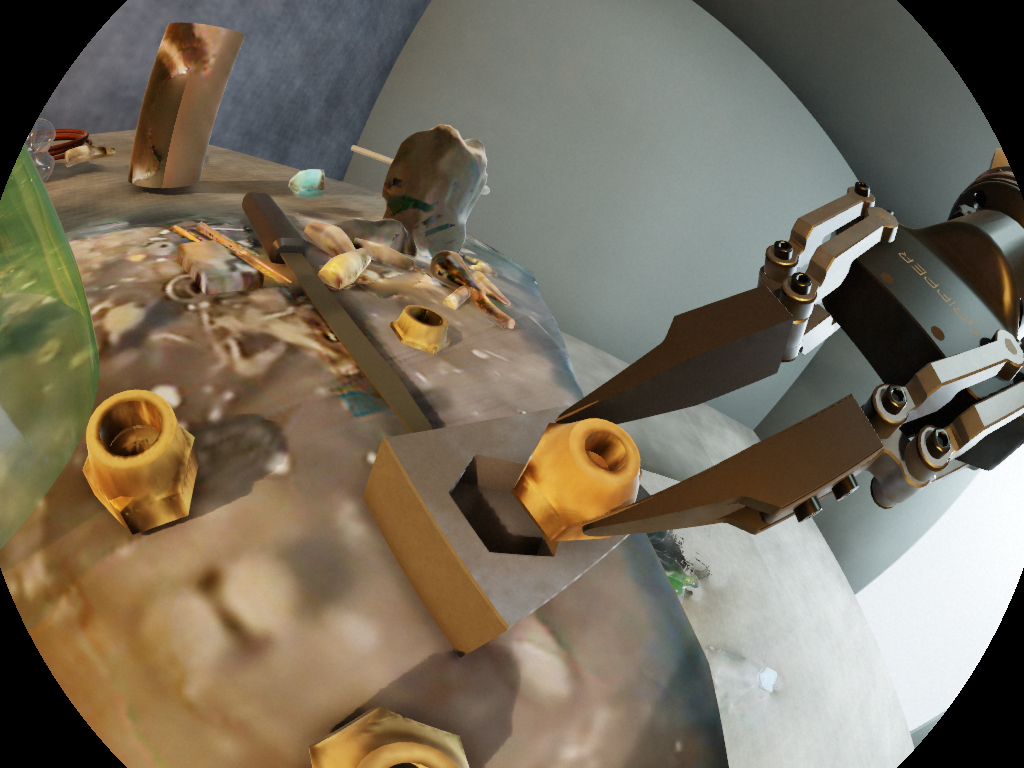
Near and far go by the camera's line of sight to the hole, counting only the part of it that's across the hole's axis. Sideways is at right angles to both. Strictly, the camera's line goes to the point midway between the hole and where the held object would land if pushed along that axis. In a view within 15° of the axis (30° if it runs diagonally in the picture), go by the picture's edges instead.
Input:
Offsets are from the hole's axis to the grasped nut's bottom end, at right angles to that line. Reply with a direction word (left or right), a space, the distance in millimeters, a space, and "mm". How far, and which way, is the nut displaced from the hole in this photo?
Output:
right 8 mm
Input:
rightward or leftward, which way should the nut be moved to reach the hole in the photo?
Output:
leftward
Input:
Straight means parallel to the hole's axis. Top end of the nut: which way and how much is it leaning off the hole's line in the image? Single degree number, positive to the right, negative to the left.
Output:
-2°
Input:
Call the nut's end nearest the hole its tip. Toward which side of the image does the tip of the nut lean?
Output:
Right
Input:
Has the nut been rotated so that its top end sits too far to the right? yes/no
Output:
no
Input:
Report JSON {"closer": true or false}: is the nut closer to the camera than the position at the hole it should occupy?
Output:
{"closer": false}
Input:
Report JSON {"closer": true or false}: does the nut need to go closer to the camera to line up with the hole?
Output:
{"closer": true}
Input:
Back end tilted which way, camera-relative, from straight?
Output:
Toward the camera.
